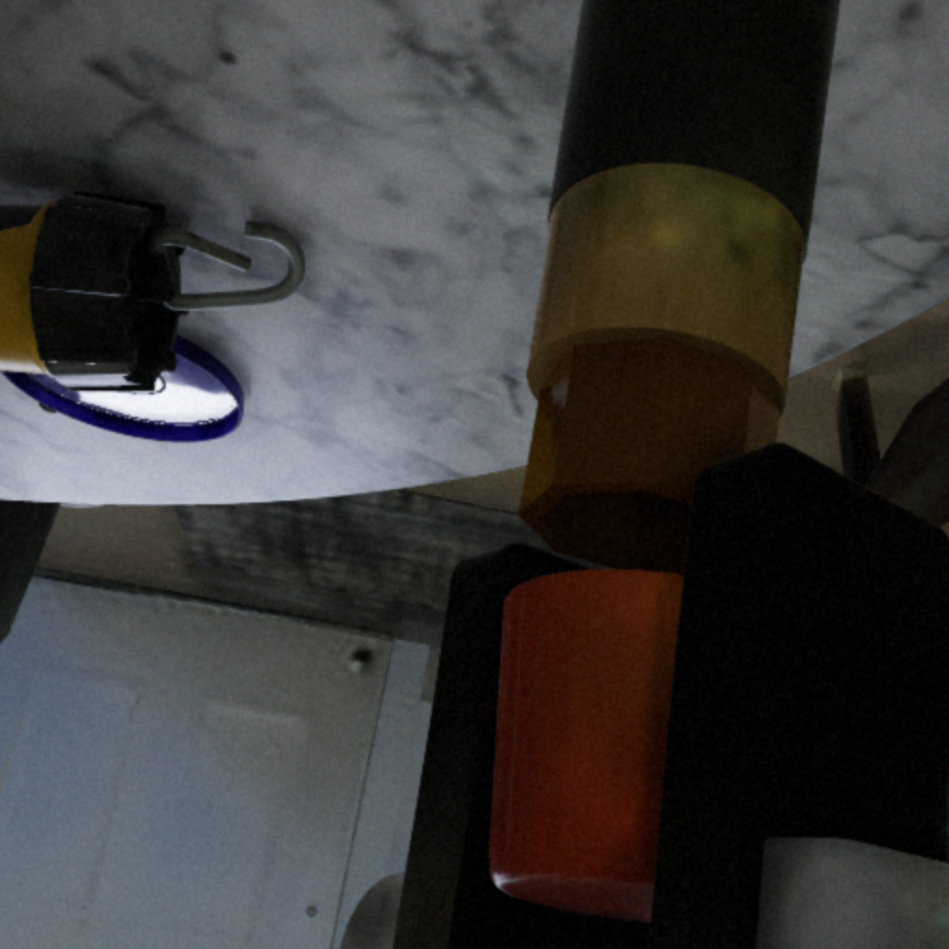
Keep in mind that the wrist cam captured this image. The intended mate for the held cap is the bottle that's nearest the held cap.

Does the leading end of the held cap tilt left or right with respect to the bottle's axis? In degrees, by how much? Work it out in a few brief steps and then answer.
Leading end at [657, 621]
20 mm back along its center line: [626, 883]
If it were straight, that would be at [621, 882]
The difference has a component of 5.6 px right
At about 13.94 px/mm, that's 5.6 / 13.94 = 0.4 mm
Its tail end leans asin(0.4 / 20) = 1° that way, so its leading end points left
Answer: 1 deg left
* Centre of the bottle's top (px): [642, 531]
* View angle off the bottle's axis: 68 deg
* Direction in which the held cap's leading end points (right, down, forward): [0.13, -0.95, 0.29]
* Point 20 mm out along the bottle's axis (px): [605, 785]
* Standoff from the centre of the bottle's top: 6.7 mm
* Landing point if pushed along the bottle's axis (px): [668, 539]
